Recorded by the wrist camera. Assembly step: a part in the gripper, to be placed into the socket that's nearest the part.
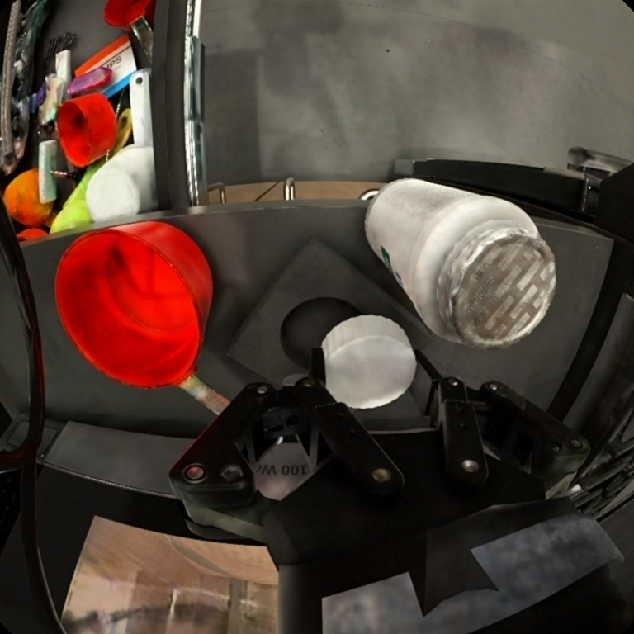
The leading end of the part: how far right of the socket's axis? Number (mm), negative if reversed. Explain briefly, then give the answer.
Leading end at (364, 354), socket at (324, 337)
Gap along the axis ≈ 12.8 mm
Pushed straight in, it lands at (361, 341)
Its miss has a component of 35.3 px right
Scale that way ≈ 1.69 px/mm
Offset = 35.3 / 1.69 = 20.9 mm
=> 20.9

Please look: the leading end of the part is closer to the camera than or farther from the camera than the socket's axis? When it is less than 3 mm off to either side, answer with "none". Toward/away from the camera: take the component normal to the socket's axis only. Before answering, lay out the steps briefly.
Leading end at (364, 354), socket at (324, 337)
Gap along the axis ≈ 12.8 mm
Pushed straight in, it lands at (361, 341)
Its miss has a component of 11.5 px farther from the camera
Scale that way ≈ 1.4 px/mm
Offset = 11.5 / 1.4 = 8.2 mm
=> farther
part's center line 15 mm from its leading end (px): (369, 371)
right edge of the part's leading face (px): (408, 345)
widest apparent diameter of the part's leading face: 91 px
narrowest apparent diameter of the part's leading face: 71 px
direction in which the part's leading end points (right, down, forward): [-0.02, -0.50, 0.86]
